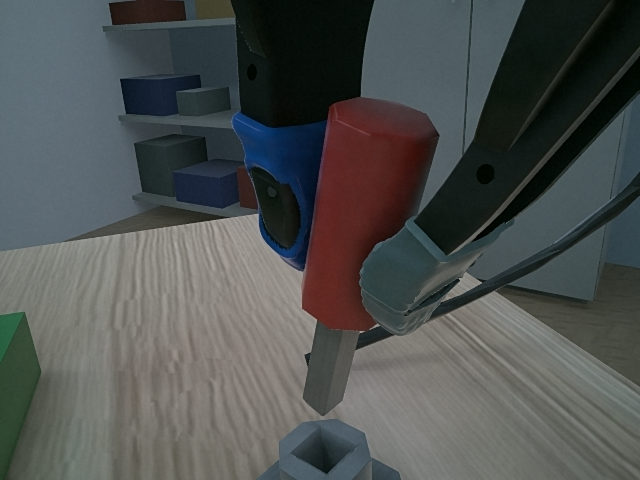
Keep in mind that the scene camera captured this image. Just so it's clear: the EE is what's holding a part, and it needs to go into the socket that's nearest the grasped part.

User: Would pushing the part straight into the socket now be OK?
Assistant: No. Tilt the part's top 10° left and 12° away from the camera, pivoting on its leading end. Turn it 2° counterclockwise, as seen from its top. Then guide it straight in.
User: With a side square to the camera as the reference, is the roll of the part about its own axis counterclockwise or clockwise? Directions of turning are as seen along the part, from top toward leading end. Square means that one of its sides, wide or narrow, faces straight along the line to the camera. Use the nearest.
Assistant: clockwise
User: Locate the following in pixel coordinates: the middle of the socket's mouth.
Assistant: (323, 449)
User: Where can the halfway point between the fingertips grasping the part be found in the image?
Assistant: (346, 288)
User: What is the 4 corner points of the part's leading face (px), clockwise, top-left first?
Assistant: (302, 402), (320, 388), (340, 404), (322, 420)
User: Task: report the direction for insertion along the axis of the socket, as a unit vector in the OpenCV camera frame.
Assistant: [0.04, 0.93, 0.36]
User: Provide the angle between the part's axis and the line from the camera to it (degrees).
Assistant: 40°
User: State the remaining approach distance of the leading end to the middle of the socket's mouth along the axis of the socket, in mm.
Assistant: 14.8 mm
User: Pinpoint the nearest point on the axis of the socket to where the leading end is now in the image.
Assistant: (321, 404)
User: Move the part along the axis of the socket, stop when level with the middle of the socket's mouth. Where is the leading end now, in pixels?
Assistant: (323, 449)
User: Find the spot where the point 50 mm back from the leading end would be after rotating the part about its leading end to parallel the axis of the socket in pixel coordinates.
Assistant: (312, 220)
